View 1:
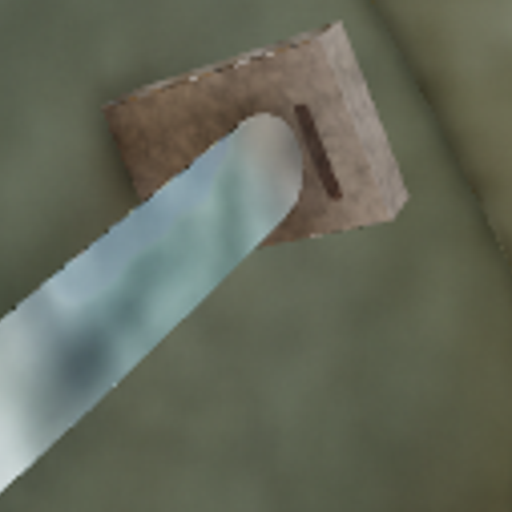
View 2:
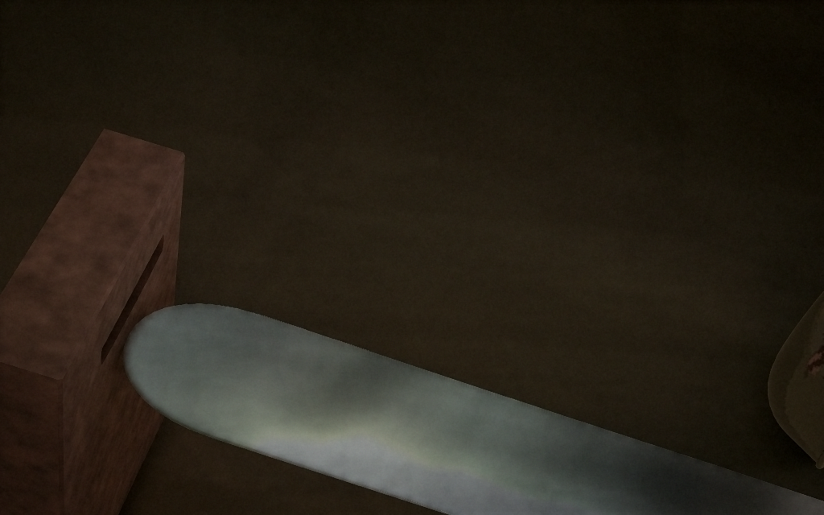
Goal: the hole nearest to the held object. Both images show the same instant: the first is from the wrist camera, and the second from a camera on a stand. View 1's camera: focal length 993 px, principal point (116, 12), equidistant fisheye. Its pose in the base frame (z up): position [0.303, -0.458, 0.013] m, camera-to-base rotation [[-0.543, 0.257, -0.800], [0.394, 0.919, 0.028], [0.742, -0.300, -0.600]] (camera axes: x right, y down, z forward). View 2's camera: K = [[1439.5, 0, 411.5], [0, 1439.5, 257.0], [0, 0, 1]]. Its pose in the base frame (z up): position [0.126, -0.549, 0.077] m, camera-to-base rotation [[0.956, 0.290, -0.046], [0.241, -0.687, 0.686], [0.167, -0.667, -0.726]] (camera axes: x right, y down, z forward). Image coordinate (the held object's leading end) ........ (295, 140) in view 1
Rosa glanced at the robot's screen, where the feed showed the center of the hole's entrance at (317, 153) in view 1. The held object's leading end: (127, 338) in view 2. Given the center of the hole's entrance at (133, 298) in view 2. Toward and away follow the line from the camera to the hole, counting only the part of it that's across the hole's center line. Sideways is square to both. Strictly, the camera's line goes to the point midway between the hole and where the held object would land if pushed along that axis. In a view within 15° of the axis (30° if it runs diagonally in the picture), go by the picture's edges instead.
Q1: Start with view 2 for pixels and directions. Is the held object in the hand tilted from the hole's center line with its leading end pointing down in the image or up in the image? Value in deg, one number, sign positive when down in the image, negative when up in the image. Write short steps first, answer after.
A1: Leading end at (127, 338)
50 mm back along its center line: (399, 428)
If it were straight, that would be at (402, 423)
The difference has a component of 5.8 px down in the image
At about 5.79 px/mm, that's 5.8 / 5.79 = 1.0 mm
Its tail end leans asin(1.0 / 50) = 1° that way, so its leading end points up in the image
Answer: -1
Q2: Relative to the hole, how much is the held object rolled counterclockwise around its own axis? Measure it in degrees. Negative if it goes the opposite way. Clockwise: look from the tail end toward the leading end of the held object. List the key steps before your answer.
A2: Across its leading end, its midline runs from (115, 364) to (138, 313)
Matched to the hole, that would run from (115, 364) to (138, 313)
So it's rolled about 0°
Answer: 0
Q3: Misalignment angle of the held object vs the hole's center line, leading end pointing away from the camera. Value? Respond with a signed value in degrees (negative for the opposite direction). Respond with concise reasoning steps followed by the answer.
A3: If it were straight, the held object would be seen about 78° from end-on
It's seen about 83° from end-on
Its tail end leans 83 - 78 = 5° away from the camera, so its leading end points toward the camera
Answer: -5
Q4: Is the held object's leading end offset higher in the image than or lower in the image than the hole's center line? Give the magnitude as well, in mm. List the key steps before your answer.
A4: Leading end at (127, 338), hole at (133, 298)
Gap along the axis ≈ 1.1 mm
Pushed straight in, it lands at (121, 336)
Its miss has a component of 40.3 px down in the image
Scale that way ≈ 5.78 px/mm
Offset = 40.3 / 5.78 = 7.0 mm
Answer: lower, 7.0 mm
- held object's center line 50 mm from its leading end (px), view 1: (199, 229)
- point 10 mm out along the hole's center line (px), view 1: (303, 167)
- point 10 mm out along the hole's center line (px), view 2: (188, 315)
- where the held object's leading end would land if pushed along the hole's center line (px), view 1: (297, 138)
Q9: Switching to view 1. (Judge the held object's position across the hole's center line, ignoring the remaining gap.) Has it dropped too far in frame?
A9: No
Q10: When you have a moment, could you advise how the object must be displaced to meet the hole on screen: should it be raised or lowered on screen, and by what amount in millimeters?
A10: Lowered, 6.8 mm
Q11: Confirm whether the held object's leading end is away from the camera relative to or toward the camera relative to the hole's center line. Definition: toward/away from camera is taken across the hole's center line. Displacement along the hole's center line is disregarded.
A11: away
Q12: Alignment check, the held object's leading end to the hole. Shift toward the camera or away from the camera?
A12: toward
